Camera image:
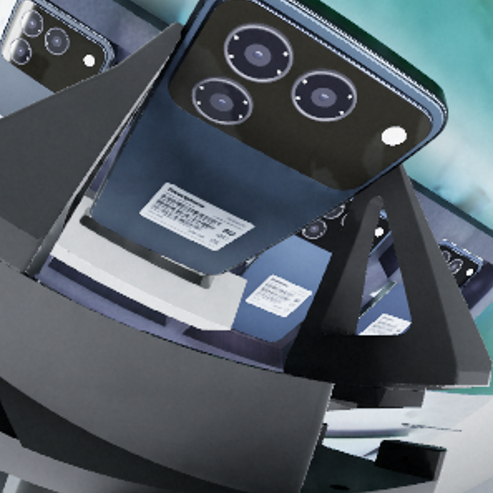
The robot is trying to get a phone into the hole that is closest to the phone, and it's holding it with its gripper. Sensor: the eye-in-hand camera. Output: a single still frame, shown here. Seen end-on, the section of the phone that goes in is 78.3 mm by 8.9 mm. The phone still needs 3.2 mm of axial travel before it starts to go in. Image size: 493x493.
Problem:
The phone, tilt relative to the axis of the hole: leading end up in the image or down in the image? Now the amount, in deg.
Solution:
down, 7°

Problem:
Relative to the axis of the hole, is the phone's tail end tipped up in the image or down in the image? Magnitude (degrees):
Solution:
up, 7°

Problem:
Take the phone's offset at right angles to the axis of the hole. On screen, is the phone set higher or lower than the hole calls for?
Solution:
higher

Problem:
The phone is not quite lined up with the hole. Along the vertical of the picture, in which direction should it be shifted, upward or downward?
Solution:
Downward

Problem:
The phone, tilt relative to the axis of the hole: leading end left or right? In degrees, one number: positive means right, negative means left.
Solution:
-1
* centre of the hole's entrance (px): (148, 250)
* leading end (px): (154, 245)
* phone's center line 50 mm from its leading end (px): (188, 213)
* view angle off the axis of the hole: 18°
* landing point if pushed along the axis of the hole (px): (152, 246)
